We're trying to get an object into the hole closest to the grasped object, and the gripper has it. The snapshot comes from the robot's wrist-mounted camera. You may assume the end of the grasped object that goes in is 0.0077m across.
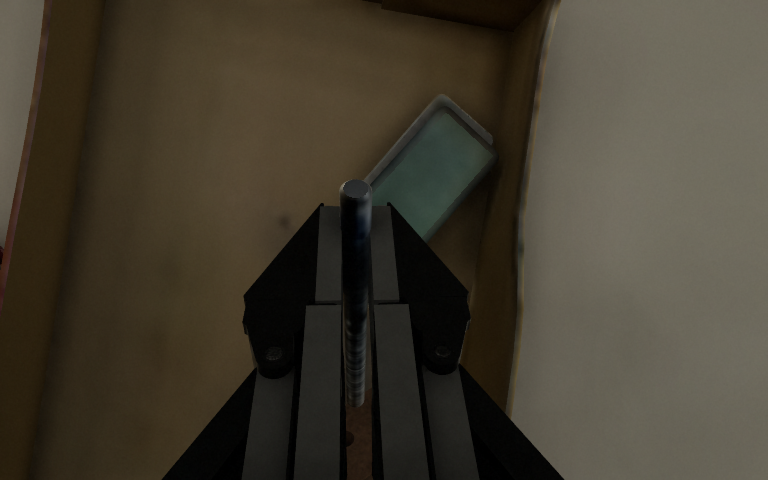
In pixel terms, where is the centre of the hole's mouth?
(344, 438)
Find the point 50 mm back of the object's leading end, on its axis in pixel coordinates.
(355, 347)
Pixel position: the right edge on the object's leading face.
(364, 399)
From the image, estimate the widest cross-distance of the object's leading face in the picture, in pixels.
18 px
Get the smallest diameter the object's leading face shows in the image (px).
17 px
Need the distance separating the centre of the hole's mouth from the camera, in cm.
26.6 cm
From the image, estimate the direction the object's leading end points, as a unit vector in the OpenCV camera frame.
[-0.04, 0.60, 0.80]
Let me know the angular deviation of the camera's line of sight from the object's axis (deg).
22°
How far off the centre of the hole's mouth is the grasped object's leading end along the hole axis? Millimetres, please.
13.4 mm
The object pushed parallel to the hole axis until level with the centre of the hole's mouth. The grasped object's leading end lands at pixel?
(355, 421)
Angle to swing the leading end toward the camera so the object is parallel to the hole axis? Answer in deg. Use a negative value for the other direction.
21
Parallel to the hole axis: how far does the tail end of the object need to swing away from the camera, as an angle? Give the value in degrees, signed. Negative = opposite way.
21
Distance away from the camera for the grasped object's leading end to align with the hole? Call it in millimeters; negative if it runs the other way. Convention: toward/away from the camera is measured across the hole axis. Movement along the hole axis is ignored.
-9.5
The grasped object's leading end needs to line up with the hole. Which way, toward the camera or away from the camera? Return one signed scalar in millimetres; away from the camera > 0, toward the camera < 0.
-9.5
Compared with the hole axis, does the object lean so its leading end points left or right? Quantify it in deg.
0°
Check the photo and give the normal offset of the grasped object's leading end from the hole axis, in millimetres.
10.7 mm
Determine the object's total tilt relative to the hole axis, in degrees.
21°
